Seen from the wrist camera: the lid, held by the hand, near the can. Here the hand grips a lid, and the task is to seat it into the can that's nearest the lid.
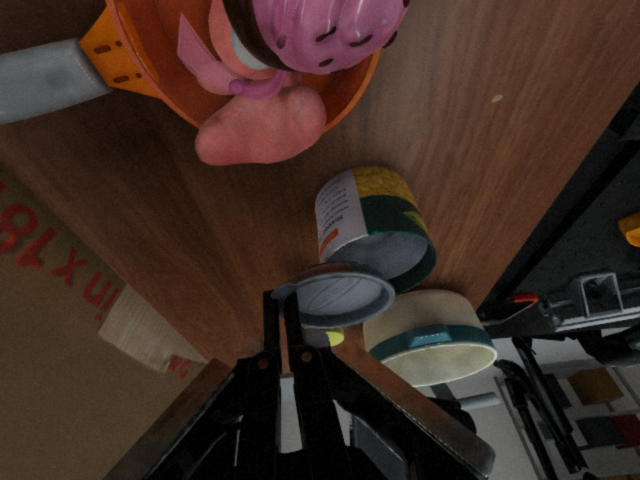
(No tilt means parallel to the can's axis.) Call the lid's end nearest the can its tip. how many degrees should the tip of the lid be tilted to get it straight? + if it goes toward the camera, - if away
-2°

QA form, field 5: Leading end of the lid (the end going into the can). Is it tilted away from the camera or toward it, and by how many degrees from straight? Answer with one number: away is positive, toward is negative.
-2°

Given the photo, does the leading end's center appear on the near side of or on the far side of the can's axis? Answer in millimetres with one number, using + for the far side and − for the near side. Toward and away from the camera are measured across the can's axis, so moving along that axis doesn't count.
6.1

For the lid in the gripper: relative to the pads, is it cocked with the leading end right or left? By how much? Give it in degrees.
right, 4°
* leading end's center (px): (333, 290)
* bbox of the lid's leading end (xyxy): [280, 259, 386, 314]
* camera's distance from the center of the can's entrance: 16.8 cm
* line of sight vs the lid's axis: 60°
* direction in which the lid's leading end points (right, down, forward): [-0.08, -0.76, 0.64]
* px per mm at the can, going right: 1.8
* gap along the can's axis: 4.7 mm
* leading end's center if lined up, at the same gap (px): (380, 277)
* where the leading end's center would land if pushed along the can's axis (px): (332, 283)
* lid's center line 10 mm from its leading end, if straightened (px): (335, 306)
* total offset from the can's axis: 27.9 mm
